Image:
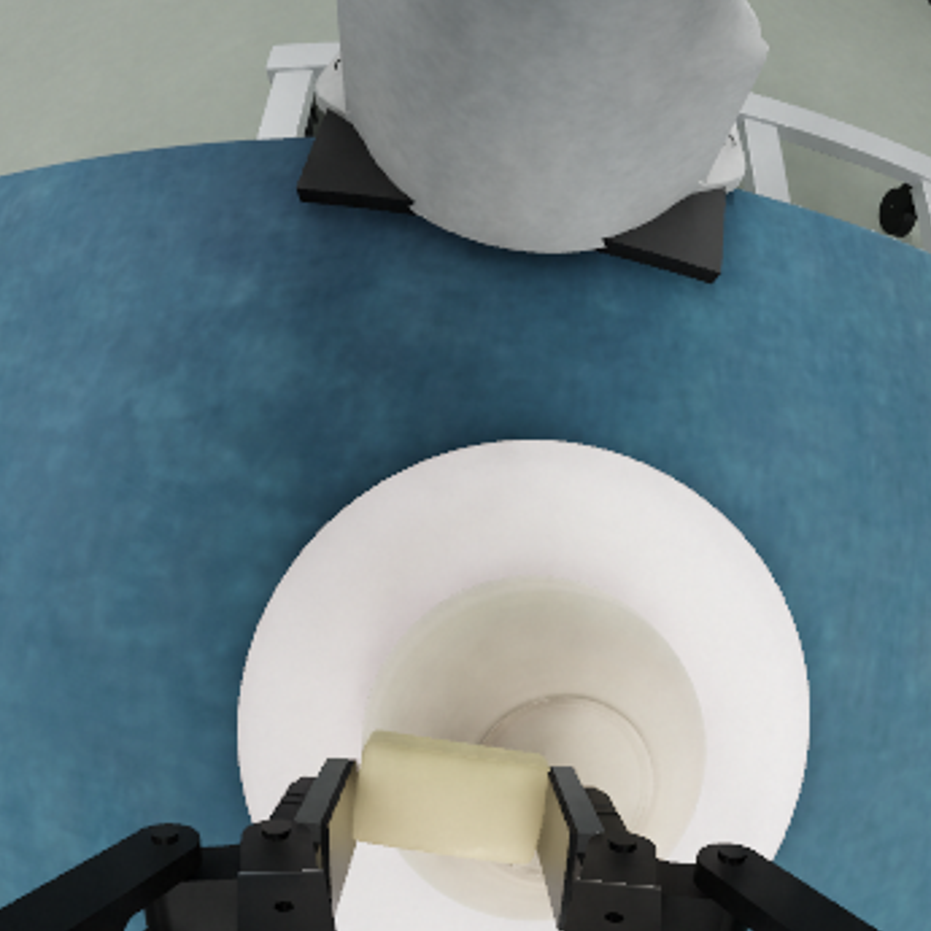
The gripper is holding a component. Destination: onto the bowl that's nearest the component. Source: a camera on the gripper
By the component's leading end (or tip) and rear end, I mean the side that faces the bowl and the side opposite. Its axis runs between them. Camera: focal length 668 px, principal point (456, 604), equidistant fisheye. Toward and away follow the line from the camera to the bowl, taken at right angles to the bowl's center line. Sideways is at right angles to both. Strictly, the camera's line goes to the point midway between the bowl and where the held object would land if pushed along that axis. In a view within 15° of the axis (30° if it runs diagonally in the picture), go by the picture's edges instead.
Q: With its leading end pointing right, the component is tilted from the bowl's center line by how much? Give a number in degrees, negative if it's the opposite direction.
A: 2
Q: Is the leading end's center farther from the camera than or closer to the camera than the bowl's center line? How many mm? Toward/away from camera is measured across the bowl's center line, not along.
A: closer, 13.7 mm
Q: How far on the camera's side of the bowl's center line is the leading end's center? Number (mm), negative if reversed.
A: 13.7
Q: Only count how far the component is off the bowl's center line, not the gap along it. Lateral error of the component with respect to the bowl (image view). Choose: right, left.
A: Left
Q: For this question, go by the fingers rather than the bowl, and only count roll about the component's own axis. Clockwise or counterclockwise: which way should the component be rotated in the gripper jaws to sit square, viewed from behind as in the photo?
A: Counterclockwise
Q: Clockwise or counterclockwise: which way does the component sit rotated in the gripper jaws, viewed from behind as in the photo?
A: Clockwise
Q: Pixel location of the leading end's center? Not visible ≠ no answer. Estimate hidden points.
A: (450, 787)
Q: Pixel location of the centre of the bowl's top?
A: (561, 790)
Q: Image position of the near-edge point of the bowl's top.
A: (529, 701)
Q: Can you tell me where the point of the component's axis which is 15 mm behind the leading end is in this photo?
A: (450, 809)
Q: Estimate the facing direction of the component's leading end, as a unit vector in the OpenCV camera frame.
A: [-0.01, -0.06, 1.00]
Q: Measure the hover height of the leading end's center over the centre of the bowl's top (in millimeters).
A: 8.6 mm
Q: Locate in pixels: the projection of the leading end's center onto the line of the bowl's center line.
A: (568, 799)
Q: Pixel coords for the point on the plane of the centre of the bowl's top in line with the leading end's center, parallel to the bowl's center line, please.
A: (449, 778)
